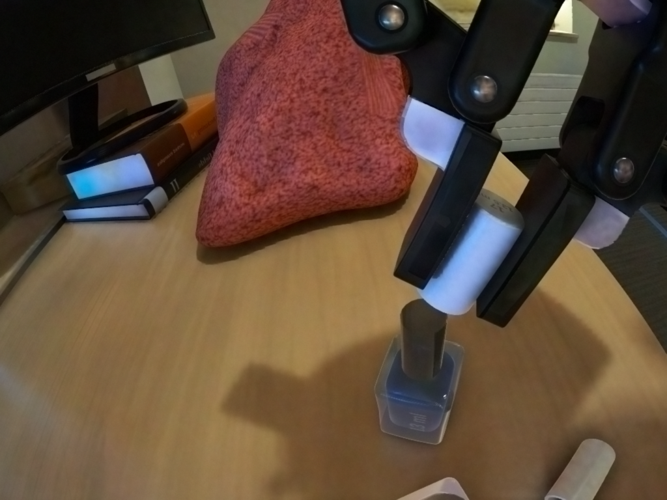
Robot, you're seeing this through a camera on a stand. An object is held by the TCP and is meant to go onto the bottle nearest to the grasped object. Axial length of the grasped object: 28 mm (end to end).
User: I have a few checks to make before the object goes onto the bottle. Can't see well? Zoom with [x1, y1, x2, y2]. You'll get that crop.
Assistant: [370, 180, 560, 370]
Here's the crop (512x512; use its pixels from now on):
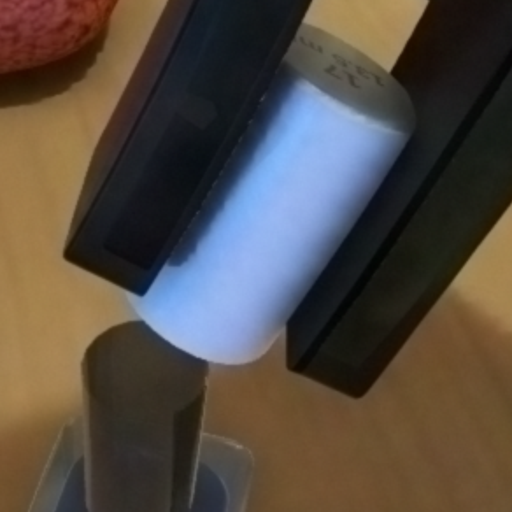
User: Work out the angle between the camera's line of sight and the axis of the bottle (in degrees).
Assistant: 39 degrees
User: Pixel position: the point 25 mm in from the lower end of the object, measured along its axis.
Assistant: [326, 90]
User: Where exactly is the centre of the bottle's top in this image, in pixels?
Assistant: [144, 366]
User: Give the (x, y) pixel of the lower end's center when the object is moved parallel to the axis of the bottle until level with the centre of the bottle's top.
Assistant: [193, 346]
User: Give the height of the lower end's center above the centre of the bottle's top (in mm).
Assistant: 7 mm
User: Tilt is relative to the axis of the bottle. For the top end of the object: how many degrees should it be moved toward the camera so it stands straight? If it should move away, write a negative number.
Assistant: +8°
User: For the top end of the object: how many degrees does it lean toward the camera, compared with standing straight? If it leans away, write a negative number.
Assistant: -8°
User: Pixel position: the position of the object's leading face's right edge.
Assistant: [272, 329]
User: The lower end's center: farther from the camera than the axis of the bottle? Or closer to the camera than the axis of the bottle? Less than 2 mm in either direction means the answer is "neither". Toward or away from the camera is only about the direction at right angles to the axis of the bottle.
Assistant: farther
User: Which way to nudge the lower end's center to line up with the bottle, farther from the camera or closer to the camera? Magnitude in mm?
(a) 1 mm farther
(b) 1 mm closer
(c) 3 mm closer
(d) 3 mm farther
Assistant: c
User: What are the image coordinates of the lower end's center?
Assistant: [197, 299]
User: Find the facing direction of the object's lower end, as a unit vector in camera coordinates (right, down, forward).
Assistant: [-0.28, 0.76, 0.58]
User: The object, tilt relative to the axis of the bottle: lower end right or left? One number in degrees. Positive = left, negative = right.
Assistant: 25
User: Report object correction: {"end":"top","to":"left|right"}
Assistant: {"end":"top","to":"left"}
